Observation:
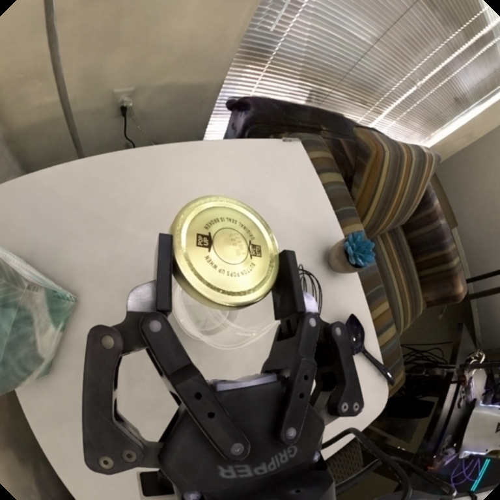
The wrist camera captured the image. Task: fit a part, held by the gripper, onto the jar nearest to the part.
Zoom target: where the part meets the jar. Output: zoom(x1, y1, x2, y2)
zoom(110, 170, 340, 400)
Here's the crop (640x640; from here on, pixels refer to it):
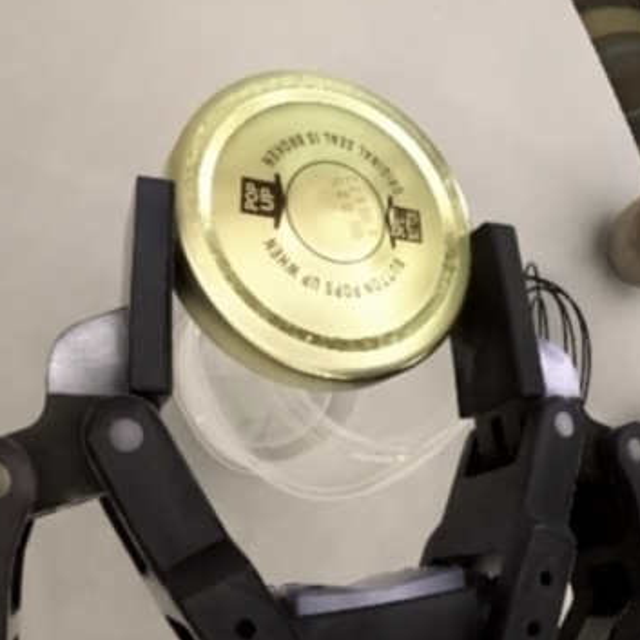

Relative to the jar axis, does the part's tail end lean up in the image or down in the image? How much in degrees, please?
Up, 8 degrees

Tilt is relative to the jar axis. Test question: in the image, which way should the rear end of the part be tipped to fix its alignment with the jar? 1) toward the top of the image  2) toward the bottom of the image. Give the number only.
2

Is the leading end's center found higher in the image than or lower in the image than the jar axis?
Higher

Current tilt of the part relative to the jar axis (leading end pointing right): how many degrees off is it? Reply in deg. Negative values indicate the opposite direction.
-9

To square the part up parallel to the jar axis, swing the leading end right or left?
Right

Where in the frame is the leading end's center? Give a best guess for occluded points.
[316, 229]

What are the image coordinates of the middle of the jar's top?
[398, 327]

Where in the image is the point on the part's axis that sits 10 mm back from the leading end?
[338, 210]

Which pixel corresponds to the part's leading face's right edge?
[451, 254]

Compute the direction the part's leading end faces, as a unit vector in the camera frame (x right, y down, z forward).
[-0.50, 0.39, 0.77]

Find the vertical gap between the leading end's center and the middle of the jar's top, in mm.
13.5 mm

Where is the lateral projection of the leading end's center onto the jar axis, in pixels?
[422, 318]

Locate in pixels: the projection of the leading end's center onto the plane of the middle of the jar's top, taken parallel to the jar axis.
[300, 246]
